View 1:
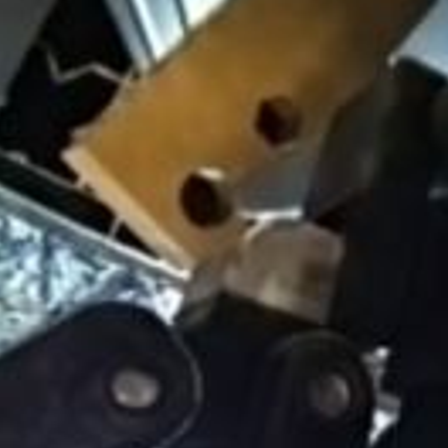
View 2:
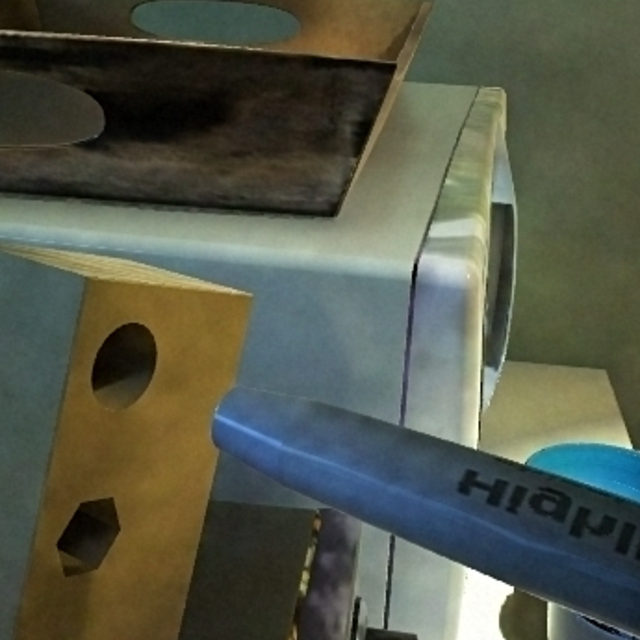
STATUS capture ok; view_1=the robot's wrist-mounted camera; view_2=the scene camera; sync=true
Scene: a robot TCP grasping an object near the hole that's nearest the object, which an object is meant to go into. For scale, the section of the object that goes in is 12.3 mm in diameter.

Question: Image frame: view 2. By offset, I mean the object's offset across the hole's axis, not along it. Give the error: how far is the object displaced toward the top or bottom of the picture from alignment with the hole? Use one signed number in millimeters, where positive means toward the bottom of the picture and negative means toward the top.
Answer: +1.7 mm

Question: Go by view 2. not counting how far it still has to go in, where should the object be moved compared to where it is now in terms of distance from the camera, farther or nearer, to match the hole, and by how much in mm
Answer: farther, 1.1 mm

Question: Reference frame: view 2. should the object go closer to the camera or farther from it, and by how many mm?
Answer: farther from the camera, 1.1 mm

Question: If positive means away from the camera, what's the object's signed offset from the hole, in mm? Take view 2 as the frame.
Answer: -1.1 mm

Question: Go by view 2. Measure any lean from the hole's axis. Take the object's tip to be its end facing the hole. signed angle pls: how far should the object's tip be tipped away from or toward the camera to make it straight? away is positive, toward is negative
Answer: +4°

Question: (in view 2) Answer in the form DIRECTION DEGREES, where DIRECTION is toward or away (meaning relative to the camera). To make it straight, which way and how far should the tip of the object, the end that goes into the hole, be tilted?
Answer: away 4
